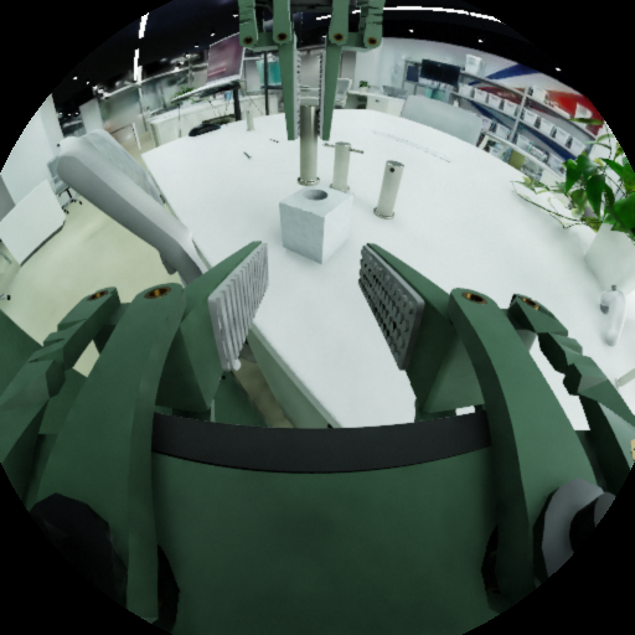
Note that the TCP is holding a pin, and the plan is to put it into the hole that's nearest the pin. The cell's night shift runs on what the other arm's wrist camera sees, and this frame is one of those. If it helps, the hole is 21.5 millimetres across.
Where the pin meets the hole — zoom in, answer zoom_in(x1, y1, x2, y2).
zoom_in(240, 120, 380, 260)
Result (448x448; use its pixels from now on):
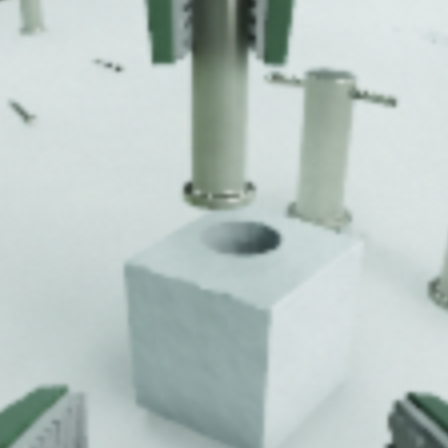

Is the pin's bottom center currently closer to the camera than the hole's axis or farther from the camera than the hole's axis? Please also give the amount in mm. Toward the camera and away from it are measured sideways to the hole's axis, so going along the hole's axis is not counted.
Hard to tell from this view: somewhere between 7.0 mm closer and 4.0 mm farther. I'd look again from closer, or from another side.
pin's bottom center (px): [218, 198]
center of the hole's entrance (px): [241, 237]
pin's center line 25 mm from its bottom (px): [219, 106]
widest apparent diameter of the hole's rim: 82 px
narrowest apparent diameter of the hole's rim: 35 px
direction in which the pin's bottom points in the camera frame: [-0.02, 0.61, 0.80]
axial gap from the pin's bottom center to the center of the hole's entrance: 12.5 mm
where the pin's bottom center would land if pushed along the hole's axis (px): [218, 240]
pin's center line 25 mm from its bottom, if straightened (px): [219, 108]
